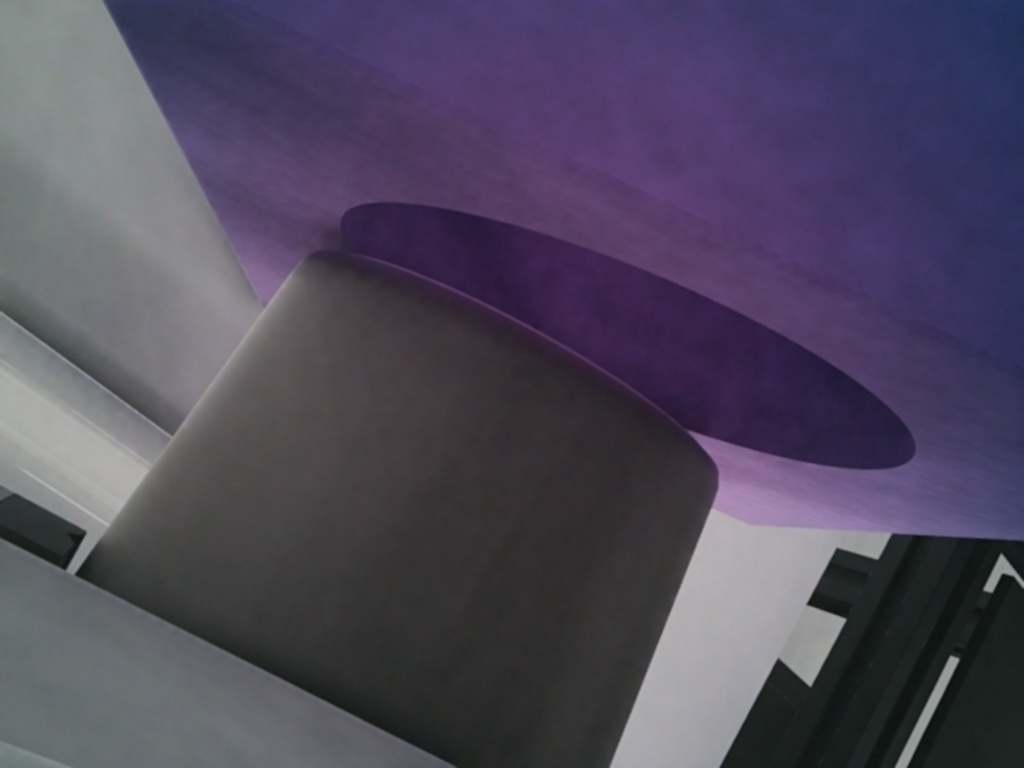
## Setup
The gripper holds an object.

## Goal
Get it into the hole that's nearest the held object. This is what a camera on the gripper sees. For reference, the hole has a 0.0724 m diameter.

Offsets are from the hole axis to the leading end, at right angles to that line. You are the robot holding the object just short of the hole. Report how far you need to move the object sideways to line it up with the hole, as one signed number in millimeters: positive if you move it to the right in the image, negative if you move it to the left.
+10.9 mm
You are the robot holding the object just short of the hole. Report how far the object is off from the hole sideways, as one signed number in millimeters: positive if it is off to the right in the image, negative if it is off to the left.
-10.9 mm
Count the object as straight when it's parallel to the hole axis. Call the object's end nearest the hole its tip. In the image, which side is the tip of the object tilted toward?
Right
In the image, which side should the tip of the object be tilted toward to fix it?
Left
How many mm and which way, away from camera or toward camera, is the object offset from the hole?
12.2 mm away from the camera.
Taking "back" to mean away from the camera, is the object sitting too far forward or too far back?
too far back
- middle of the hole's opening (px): (615, 349)
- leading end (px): (514, 365)
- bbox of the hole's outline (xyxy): [340, 202, 915, 469]
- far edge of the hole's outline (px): (587, 391)
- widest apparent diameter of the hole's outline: 618 px
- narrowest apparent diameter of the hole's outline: 134 px
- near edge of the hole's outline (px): (663, 277)
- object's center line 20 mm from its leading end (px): (441, 500)
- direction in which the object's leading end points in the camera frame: [0.47, -0.87, 0.15]
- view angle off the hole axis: 78 degrees
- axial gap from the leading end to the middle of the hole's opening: 4.6 mm
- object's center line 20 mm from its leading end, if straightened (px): (453, 506)
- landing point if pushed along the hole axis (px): (528, 333)
